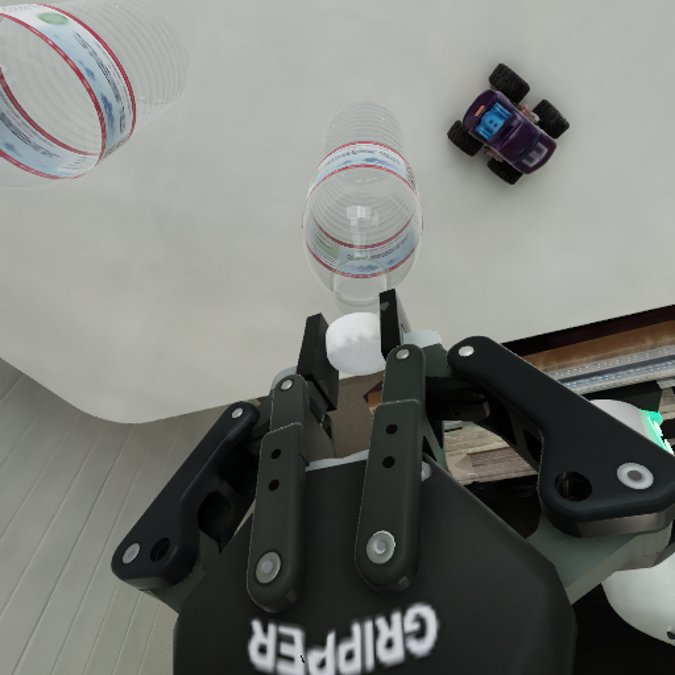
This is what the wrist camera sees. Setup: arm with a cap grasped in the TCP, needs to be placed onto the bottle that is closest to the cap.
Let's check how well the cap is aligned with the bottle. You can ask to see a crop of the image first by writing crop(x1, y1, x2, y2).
crop(290, 250, 430, 390)
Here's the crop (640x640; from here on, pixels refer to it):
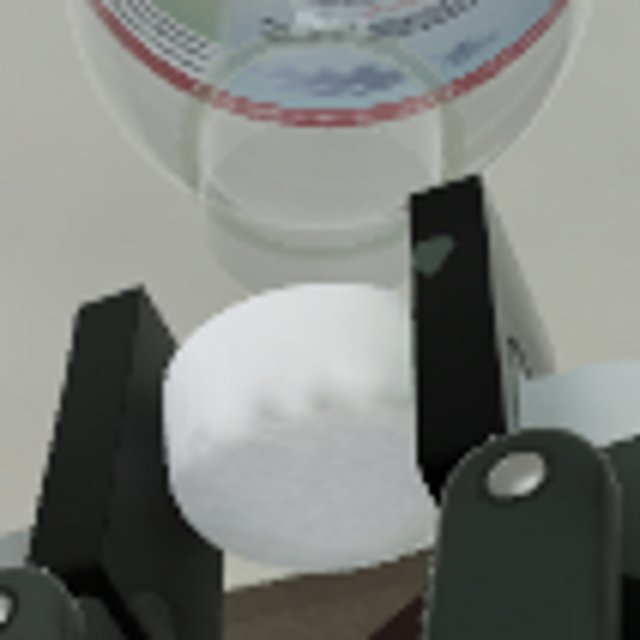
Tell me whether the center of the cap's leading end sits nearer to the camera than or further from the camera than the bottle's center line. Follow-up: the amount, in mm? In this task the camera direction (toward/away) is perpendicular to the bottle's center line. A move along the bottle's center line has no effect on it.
8.8 mm further
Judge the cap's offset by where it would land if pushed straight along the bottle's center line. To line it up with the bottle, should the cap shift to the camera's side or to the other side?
the camera's side
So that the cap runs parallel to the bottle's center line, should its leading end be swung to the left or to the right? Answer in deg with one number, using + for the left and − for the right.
-4
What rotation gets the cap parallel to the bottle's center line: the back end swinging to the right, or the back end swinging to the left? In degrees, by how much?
4° left
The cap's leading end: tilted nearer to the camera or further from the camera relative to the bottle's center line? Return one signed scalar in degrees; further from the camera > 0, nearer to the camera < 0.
-6
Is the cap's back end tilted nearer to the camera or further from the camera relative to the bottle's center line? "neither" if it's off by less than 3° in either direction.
further
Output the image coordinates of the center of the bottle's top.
[320, 219]
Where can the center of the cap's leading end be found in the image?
[320, 387]
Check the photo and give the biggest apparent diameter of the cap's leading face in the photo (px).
313
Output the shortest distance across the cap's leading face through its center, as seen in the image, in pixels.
200
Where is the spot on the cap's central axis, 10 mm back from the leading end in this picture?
[328, 475]
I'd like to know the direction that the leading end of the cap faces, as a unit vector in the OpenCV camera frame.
[-0.03, -0.77, 0.64]
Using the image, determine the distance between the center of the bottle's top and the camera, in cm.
16.2 cm
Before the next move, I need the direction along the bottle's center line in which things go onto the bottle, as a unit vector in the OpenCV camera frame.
[0.05, -0.71, 0.71]
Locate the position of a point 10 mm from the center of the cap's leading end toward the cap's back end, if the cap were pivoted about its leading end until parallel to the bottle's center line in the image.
[320, 468]
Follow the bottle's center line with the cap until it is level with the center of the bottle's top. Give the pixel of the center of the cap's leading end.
[321, 290]
